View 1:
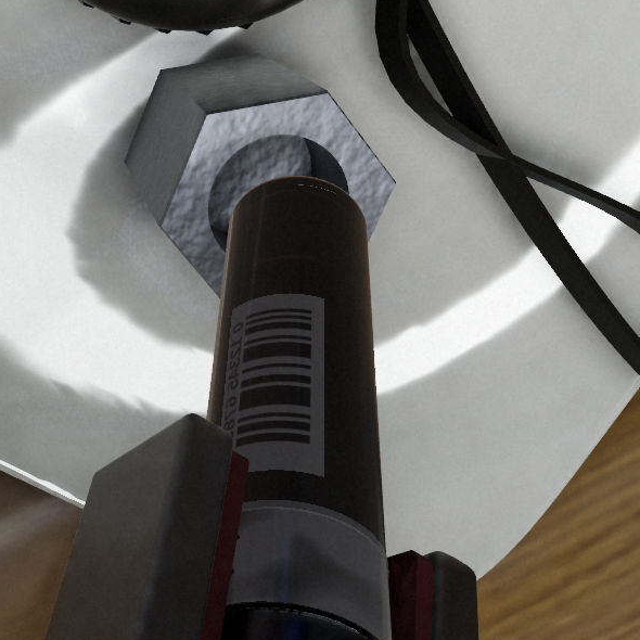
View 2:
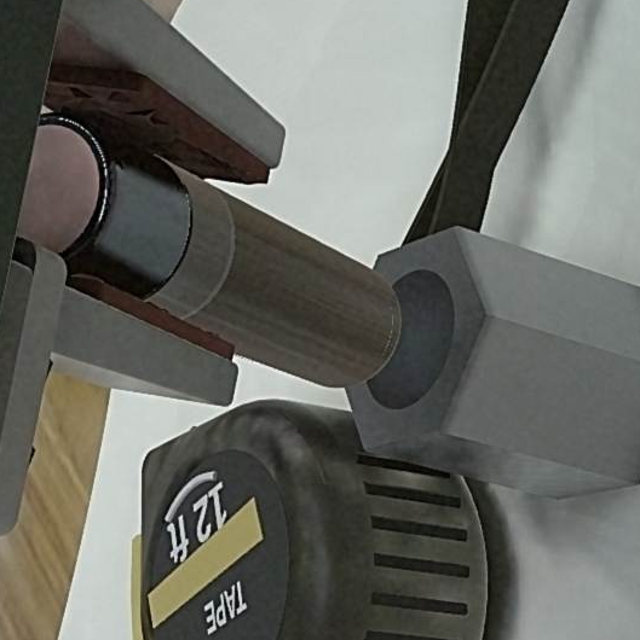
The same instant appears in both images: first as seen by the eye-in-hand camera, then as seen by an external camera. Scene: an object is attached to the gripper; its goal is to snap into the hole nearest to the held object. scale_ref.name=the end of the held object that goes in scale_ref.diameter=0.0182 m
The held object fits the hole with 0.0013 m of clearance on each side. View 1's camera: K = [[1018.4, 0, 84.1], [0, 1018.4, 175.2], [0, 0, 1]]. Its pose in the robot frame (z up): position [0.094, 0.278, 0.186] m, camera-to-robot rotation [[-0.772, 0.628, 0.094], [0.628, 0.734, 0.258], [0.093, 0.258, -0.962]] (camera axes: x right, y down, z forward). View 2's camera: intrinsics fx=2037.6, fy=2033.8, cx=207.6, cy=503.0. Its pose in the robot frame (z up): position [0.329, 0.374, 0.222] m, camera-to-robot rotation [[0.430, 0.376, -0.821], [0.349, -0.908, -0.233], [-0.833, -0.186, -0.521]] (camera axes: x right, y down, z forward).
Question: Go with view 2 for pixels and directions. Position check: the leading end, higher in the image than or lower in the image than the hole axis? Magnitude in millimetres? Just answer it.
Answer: Lower, 0.8 mm
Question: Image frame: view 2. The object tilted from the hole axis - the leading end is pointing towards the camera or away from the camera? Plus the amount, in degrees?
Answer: Away, 28 degrees
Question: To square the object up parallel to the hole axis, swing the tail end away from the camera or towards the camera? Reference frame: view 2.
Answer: Away
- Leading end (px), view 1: (297, 224)
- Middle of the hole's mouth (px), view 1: (279, 205)
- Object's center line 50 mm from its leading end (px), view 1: (287, 559)
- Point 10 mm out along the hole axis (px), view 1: (299, 226)
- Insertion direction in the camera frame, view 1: [-0.09, -0.26, 0.96]
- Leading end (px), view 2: (346, 327)
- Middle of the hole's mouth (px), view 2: (407, 339)
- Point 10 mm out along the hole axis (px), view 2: (353, 323)
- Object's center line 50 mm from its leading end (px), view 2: (167, 248)
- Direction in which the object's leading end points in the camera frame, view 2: [0.49, 0.12, 0.86]
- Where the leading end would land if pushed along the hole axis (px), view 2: (406, 344)
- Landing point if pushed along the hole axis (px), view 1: (274, 201)
